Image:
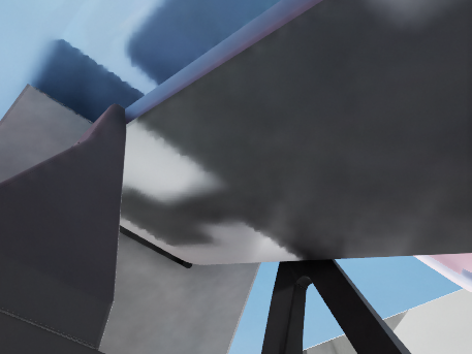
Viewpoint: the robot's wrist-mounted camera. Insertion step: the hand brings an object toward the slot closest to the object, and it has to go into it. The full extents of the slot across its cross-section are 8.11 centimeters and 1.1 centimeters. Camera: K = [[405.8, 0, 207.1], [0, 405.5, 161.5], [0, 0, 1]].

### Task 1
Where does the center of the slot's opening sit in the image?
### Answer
(122, 219)
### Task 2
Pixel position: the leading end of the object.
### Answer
(126, 217)
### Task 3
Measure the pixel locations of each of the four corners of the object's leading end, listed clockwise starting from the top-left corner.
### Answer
(58, 165), (192, 244), (185, 263), (46, 184)
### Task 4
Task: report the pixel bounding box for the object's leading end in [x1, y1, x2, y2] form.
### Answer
[46, 165, 192, 263]
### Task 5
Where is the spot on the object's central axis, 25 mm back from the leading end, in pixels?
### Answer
(156, 210)
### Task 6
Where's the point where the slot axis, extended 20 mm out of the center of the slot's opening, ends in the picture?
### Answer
(136, 216)
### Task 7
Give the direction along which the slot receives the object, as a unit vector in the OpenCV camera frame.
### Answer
[-0.47, 0.18, 0.86]
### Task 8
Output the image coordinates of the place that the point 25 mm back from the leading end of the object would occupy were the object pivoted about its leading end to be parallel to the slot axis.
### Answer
(146, 213)
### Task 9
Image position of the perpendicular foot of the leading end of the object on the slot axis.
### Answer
(126, 218)
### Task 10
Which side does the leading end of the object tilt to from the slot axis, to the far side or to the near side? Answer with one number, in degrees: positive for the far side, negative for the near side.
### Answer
-9.9
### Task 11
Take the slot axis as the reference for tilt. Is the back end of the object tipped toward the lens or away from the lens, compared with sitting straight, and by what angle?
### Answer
Away from the lens, 9.9°
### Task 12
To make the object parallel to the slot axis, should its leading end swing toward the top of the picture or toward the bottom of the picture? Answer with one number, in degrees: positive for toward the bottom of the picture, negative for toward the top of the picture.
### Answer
-1.2
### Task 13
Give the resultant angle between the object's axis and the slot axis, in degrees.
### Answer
10.0°
